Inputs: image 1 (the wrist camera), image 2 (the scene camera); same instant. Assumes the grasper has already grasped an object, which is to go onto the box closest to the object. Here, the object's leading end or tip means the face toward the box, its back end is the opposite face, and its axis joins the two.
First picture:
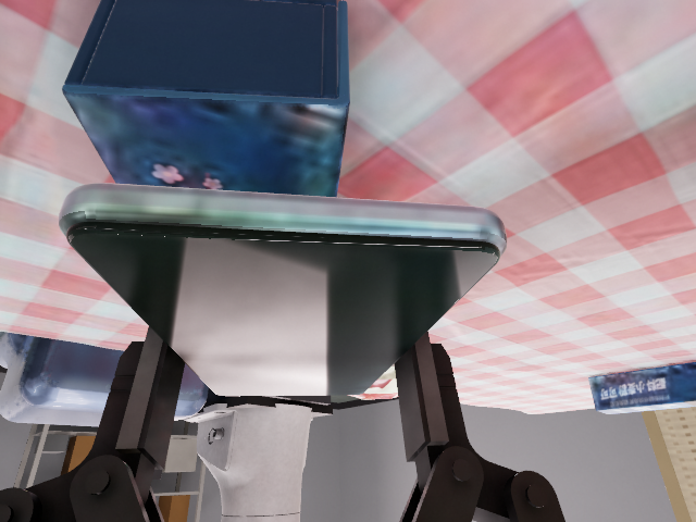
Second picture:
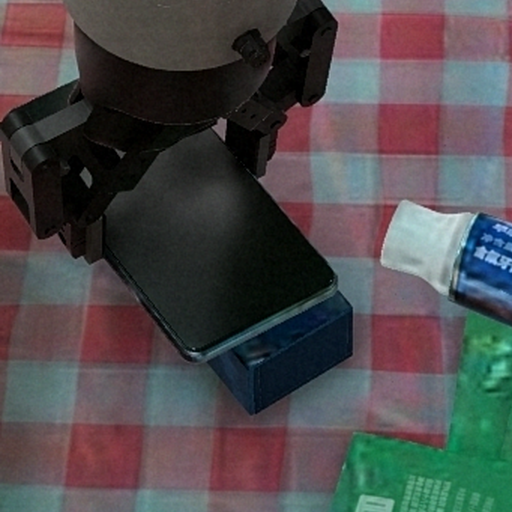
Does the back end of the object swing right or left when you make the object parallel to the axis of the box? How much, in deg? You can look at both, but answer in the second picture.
1° right

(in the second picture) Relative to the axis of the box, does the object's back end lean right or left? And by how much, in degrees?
1° left

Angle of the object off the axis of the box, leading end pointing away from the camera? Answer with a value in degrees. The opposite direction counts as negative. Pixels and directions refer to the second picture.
-1

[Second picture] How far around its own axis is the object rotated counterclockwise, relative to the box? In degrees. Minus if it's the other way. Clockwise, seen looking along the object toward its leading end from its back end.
-1

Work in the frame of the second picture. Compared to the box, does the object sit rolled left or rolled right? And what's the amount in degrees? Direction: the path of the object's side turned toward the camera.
1° left

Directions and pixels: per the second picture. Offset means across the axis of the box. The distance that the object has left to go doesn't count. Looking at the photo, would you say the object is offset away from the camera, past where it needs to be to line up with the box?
No
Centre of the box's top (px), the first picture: [246, 278]
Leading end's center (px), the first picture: [293, 333]
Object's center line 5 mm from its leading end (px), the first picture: [292, 348]
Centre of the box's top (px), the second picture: [201, 214]
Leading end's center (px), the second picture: [167, 205]
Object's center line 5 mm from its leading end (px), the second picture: [166, 198]
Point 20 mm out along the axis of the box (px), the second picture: [198, 184]
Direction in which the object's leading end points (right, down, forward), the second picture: [-0.02, 0.66, 0.75]
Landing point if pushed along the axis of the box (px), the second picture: [170, 236]
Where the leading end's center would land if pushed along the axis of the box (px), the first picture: [295, 276]
